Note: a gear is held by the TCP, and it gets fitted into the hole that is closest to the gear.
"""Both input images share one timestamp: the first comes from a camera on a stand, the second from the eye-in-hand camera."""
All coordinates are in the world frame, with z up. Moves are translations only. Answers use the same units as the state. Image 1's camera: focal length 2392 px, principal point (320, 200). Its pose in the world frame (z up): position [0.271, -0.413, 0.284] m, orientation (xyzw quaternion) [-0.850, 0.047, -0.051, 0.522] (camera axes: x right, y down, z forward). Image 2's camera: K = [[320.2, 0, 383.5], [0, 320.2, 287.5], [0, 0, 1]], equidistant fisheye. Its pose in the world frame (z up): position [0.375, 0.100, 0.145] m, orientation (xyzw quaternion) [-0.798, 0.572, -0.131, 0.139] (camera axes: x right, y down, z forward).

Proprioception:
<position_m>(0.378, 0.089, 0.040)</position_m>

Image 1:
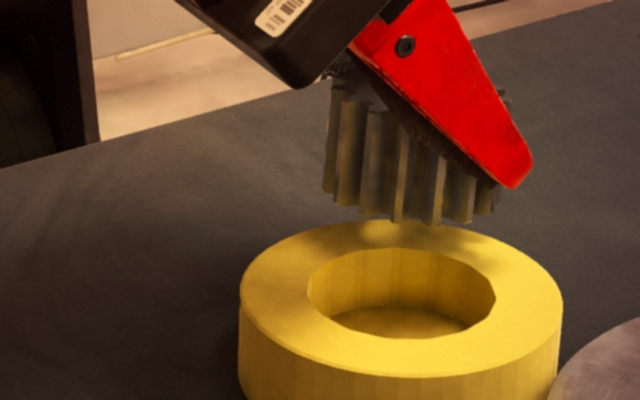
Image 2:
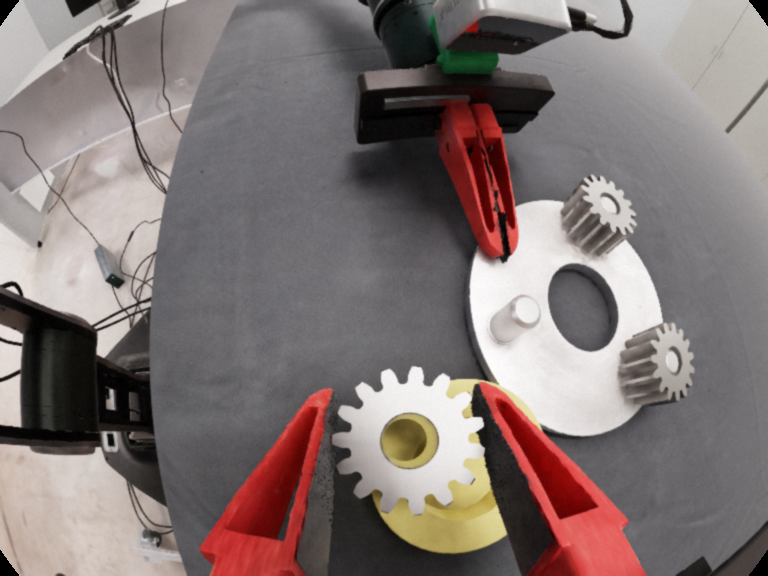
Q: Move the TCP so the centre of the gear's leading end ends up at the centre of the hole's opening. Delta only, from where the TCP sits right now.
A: (-0.006, -0.028, -0.011)
